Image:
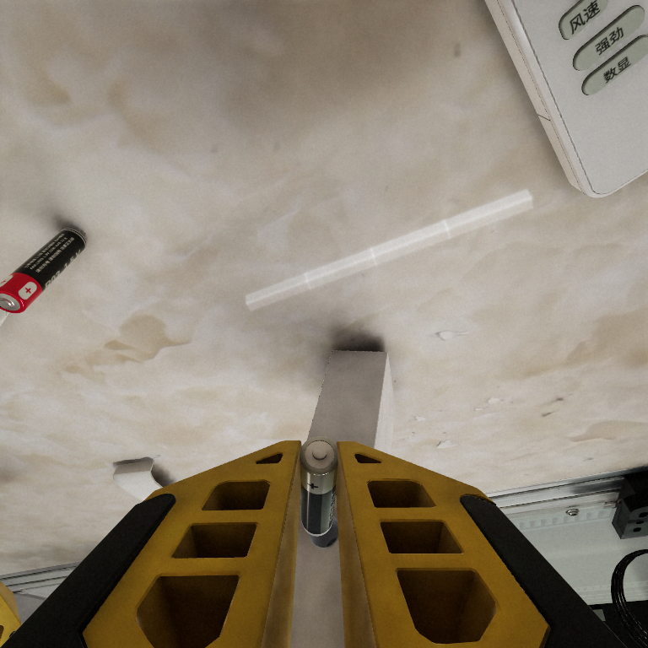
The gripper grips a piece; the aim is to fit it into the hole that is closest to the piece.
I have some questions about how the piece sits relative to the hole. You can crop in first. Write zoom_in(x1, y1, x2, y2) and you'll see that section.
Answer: zoom_in(230, 440, 370, 580)
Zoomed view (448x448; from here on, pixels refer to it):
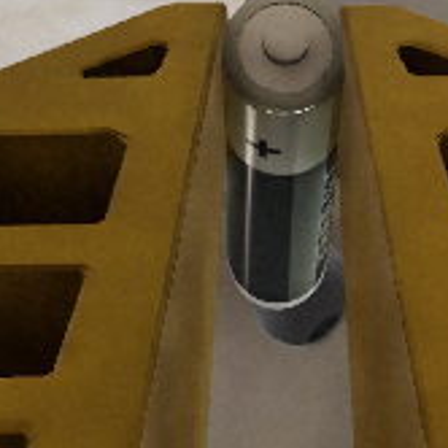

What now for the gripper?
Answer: Tilt the piece's tail end 14° left, pivoting on its leading end. Shift the piece 1 mm left and 2 mm up in the image. Then slide it straight in.

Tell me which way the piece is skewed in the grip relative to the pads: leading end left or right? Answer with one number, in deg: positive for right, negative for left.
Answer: -1

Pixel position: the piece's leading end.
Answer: (277, 257)

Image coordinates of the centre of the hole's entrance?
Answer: (300, 290)

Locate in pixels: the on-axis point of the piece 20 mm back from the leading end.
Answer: (280, 173)

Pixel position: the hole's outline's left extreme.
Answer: (253, 294)

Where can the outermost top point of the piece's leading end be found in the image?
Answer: (278, 205)

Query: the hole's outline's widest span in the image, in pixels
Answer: 107 px

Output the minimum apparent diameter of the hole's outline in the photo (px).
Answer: 93 px

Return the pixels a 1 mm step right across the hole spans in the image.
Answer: 8.7

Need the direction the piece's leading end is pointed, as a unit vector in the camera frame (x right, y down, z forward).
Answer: [-0.03, 0.75, 0.67]

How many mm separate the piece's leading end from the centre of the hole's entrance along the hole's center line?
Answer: 16 mm

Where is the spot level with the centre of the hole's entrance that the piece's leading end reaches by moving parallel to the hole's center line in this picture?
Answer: (310, 309)

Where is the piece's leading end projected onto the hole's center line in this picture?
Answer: (267, 237)
